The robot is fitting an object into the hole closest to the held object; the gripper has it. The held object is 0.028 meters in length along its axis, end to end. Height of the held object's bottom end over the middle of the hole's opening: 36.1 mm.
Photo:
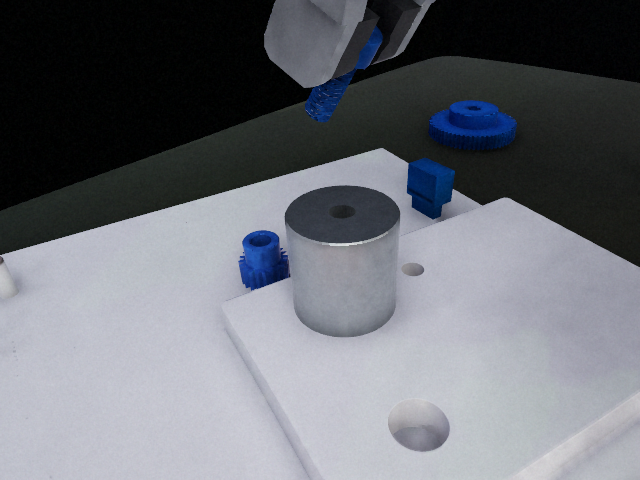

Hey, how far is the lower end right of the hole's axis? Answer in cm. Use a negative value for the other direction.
-0.65
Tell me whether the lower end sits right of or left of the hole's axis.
Left
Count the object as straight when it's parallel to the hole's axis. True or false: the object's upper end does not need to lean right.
true
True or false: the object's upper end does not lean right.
false
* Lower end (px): [316, 112]
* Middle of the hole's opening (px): [342, 211]
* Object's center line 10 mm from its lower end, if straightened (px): [315, 76]
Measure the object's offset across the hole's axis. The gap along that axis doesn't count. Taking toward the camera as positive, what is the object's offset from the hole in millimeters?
5.3 mm
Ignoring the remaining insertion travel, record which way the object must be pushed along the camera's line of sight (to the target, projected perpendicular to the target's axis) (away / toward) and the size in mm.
Away, 5.3 mm
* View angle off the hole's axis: 59 deg
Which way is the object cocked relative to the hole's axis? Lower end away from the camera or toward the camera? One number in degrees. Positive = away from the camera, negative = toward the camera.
20
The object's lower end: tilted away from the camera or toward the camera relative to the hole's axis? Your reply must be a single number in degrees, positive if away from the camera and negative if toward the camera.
20
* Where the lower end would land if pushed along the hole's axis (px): [322, 220]
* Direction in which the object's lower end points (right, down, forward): [-0.38, 0.55, 0.74]
